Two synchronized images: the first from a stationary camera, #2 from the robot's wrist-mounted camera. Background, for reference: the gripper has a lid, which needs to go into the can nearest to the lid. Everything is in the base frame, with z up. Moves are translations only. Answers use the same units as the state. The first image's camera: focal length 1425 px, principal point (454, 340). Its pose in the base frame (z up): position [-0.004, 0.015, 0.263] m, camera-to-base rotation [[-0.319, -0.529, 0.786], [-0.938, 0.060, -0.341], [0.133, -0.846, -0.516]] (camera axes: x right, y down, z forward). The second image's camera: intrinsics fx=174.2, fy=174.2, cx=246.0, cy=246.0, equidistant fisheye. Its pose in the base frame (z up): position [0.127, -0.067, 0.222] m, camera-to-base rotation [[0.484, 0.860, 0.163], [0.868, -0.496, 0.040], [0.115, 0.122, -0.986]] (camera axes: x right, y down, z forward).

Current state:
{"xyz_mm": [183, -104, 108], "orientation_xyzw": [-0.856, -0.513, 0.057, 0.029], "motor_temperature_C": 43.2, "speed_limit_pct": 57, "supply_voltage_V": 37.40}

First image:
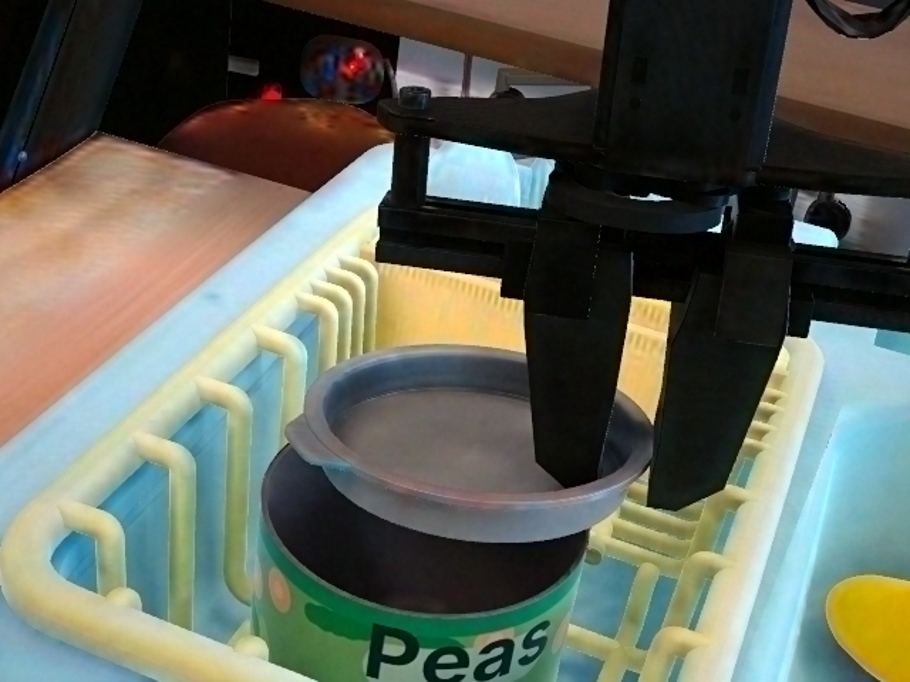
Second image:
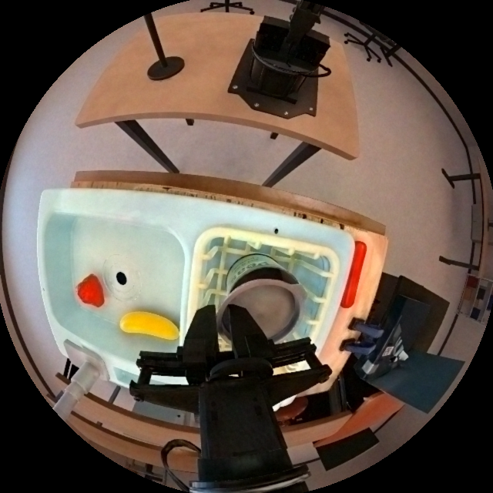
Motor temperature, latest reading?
43.2 C

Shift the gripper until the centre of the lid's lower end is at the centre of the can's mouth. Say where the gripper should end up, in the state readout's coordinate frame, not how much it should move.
[185, -96, 98]
